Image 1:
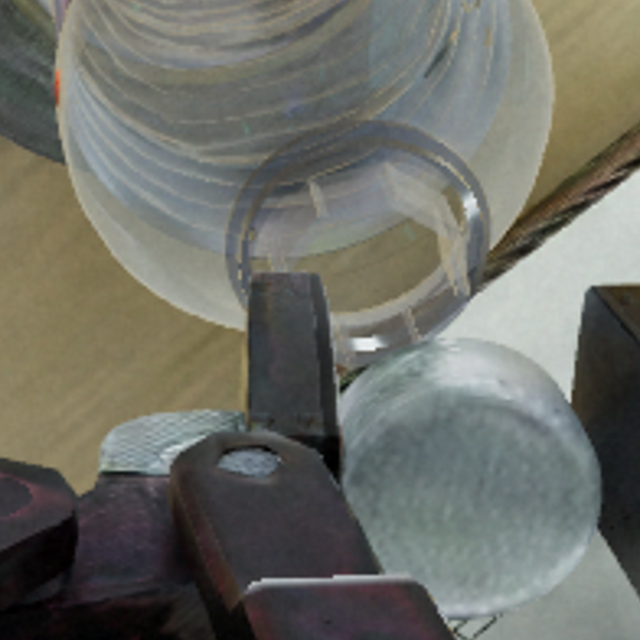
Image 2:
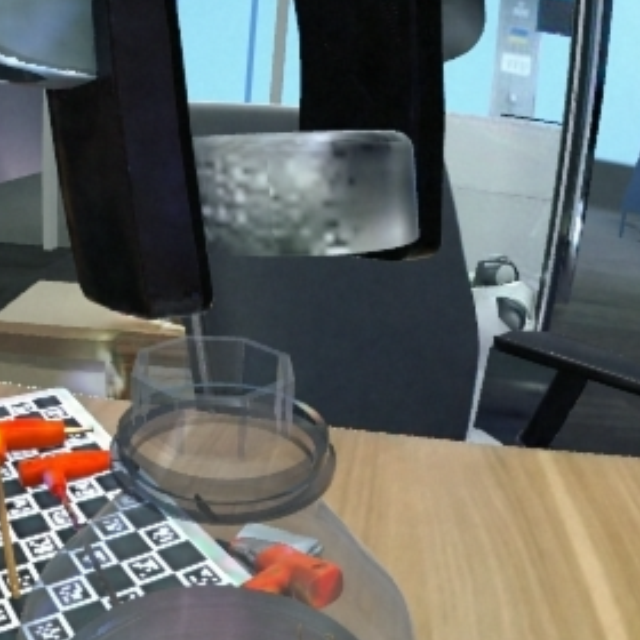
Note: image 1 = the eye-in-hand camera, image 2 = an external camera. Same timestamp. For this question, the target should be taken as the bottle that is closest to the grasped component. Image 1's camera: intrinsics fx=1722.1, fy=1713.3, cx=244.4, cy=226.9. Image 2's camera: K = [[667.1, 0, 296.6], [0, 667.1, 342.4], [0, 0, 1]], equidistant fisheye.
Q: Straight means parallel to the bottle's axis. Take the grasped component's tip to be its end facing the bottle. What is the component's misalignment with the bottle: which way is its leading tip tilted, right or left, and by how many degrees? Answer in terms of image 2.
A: Right, 6.0 degrees

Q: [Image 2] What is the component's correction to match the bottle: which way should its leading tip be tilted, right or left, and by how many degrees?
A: Left, 6.0 degrees

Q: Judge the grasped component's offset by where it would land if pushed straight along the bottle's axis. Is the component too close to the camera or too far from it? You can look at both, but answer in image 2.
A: Too close

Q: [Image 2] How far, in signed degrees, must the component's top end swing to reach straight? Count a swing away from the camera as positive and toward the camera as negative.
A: -3.4°

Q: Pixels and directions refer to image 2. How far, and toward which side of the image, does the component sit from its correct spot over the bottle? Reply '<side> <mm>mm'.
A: right 9mm
